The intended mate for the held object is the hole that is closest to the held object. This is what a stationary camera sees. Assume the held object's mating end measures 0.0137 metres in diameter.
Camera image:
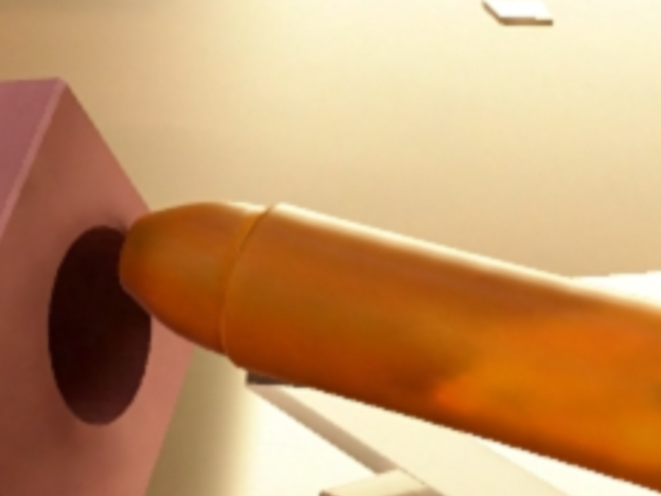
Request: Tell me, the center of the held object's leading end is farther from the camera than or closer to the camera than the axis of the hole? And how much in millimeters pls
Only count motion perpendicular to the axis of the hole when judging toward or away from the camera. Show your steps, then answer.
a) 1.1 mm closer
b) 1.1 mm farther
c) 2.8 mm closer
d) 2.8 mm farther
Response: Leading end at x=136, y=251, hole at x=102, y=325
Gap along the axis ≈ 1.5 mm
Pushed straight in, it lands at x=120, y=251
Its miss has a component of 17.2 px farther from the camera
Scale that way ≈ 6.17 px/mm
Offset = 17.2 / 6.17 = 2.8 mm
=> d

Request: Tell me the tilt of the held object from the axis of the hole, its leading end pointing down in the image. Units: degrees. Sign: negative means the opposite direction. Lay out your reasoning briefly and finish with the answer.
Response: Leading end at x=136, y=251
30 mm back along its center line: x=483, y=347
If it were straight, that would be at x=484, y=253
The difference has a component of 93.9 px down in the image
At about 13.33 px/mm, that's 93.9 / 13.33 = 7.0 mm
Its back end leans asin(7.0 / 30) = 13° that way, so its leading end points up in the image
=> -13

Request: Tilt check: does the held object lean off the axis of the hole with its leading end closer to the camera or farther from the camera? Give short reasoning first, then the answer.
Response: If it were straight, the held object would be seen about 60° from end-on
It's seen about 65° from end-on
Its back end leans 65 - 60 = 5° farther from the camera, so its leading end points closer to the camera
=> closer
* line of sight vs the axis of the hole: 59 degrees
